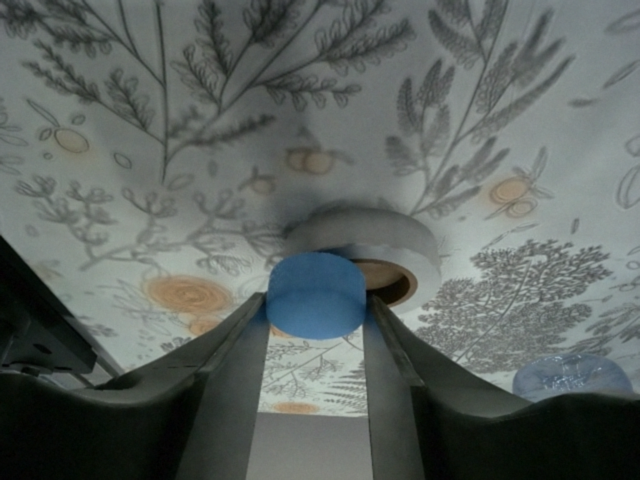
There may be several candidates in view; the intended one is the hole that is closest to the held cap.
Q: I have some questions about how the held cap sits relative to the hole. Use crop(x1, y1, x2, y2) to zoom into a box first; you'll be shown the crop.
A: crop(120, 50, 480, 410)
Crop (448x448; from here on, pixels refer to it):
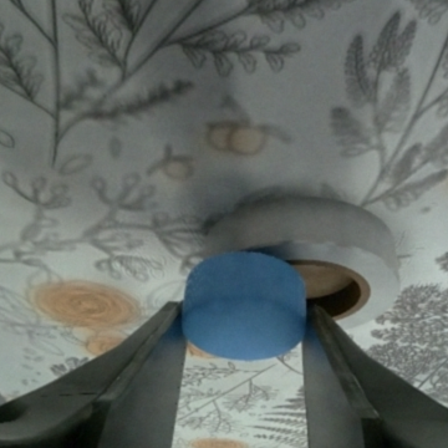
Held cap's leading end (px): (245, 288)
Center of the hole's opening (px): (299, 296)
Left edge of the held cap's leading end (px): (186, 287)
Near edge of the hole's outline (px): (301, 264)
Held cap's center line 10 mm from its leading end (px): (243, 319)
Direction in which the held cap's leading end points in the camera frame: [0.04, -0.76, 0.65]
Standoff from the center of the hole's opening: 4.1 mm
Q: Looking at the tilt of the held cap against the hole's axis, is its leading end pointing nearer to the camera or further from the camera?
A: Further
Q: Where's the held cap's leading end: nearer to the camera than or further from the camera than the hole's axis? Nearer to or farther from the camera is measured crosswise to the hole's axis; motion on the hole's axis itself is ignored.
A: Nearer
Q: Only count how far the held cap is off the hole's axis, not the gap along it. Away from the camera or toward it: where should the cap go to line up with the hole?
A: Away from it
